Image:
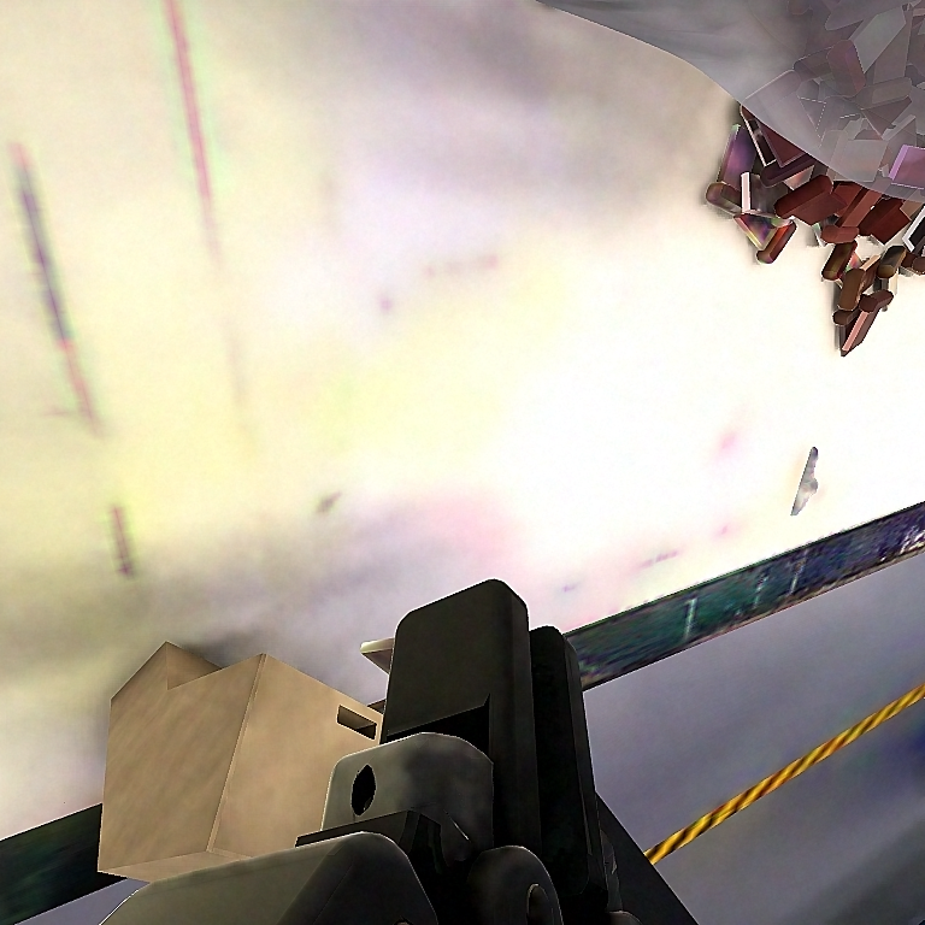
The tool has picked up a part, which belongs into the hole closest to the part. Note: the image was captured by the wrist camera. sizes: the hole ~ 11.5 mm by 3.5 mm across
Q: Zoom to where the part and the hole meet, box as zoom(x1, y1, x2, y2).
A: zoom(170, 580, 420, 830)
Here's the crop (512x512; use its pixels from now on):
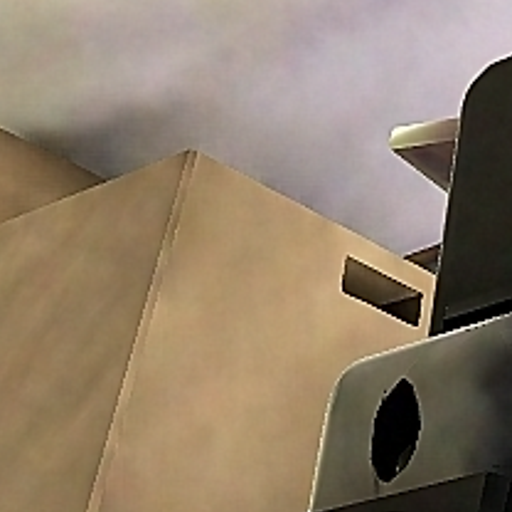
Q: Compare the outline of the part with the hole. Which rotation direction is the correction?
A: Counterclockwise
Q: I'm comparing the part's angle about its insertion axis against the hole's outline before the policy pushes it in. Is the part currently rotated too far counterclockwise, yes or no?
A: No.
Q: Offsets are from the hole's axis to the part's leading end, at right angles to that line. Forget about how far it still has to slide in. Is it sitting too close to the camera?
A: Yes
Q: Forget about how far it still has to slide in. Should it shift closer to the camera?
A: No
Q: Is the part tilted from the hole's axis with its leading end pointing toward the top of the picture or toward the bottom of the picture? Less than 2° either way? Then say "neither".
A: Up
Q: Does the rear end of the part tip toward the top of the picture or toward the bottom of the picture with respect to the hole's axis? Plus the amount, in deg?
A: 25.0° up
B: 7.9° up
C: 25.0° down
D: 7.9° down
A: D
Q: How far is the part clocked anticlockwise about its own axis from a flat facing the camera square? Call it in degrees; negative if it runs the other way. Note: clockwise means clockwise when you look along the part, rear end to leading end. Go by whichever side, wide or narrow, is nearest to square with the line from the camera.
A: -32.6
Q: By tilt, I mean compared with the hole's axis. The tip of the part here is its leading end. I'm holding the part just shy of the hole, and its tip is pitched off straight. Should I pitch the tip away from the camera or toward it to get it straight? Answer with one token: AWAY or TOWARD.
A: TOWARD
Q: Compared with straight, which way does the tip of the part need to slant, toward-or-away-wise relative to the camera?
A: Toward the camera
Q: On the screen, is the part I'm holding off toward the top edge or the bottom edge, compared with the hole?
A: top
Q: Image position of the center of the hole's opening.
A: [383, 292]
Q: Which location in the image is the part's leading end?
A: [424, 165]
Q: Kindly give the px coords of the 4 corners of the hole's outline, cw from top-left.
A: [346, 255], [422, 293], [418, 328], [340, 290]
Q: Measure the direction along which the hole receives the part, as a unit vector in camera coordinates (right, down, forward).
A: [-0.81, 0.40, 0.42]
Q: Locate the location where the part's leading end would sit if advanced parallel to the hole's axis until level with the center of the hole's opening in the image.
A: [298, 208]
